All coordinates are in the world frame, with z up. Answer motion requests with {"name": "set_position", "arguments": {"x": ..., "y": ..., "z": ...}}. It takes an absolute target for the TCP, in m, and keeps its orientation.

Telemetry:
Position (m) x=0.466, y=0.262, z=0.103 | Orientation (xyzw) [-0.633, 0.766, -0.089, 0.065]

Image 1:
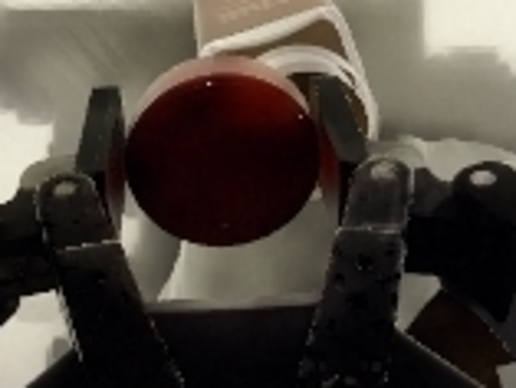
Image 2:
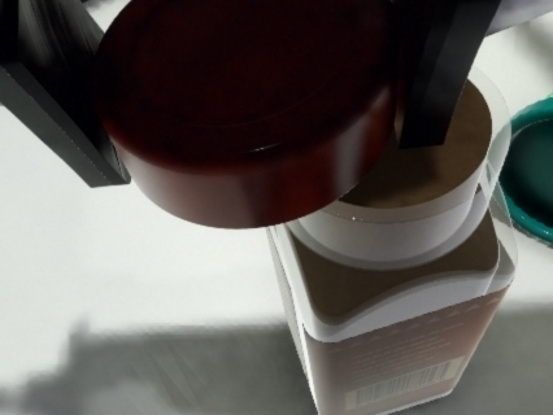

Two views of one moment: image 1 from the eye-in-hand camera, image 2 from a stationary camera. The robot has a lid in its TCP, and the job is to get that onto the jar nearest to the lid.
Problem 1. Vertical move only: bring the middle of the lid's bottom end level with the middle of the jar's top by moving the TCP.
{"name": "set_position", "arguments": {"x": 0.466, "y": 0.262, "z": 0.099}}
